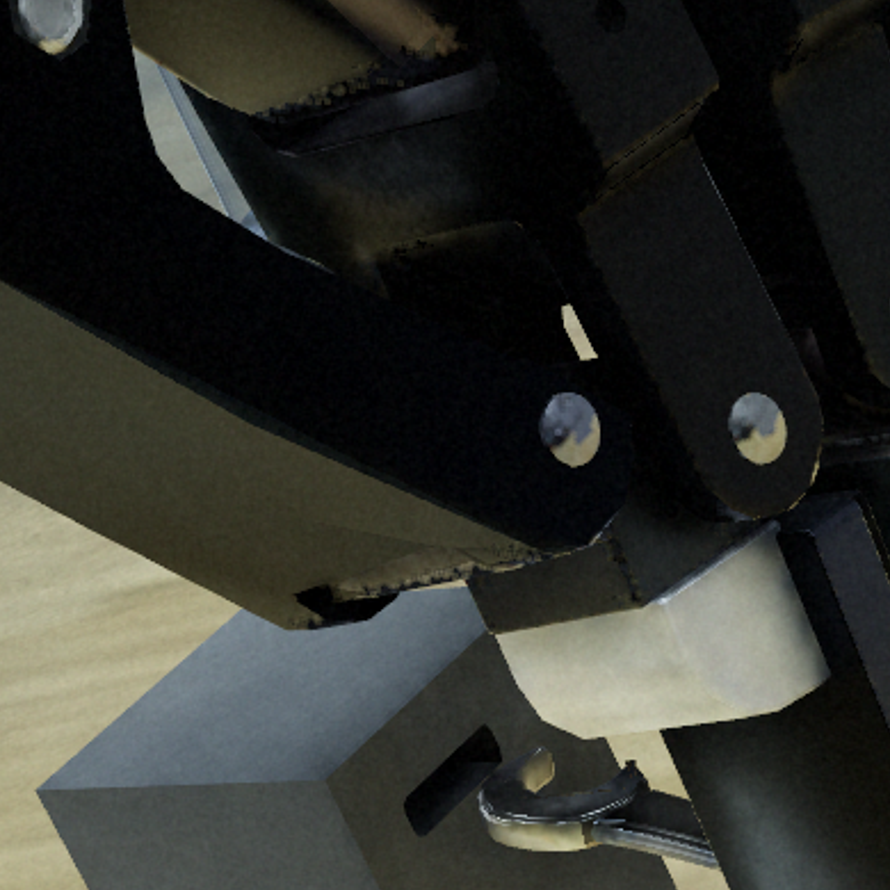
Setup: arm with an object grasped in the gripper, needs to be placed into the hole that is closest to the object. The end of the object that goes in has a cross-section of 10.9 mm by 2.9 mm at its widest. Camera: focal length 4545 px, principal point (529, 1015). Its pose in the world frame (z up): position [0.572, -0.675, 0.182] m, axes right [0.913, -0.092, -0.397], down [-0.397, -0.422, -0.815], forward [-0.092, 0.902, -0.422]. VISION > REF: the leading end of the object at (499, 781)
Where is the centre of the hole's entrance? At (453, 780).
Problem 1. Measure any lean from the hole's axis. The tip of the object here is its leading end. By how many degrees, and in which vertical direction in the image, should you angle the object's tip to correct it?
13° down

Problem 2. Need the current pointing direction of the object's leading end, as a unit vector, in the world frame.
[-0.65, 0.73, 0.23]

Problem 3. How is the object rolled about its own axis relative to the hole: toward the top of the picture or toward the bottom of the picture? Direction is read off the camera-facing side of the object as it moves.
Up

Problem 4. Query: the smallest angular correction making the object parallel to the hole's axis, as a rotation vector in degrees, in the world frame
[-9, -9, 4]

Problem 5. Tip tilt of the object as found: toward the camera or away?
As found, the tip is tilted 4° toward the camera.

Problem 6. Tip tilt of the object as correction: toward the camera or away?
As correction, the tip should be tilted 4° away from the camera.

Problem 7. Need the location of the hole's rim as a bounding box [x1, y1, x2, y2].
[403, 724, 501, 836]

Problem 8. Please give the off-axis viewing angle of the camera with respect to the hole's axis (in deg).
45 degrees

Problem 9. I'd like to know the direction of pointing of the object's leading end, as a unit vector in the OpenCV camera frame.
[-0.75, -0.24, 0.62]

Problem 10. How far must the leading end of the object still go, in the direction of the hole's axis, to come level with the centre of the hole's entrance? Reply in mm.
5.0 mm

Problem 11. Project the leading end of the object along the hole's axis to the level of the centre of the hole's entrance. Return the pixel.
(453, 782)

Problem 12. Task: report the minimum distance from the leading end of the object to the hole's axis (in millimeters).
0.1 mm
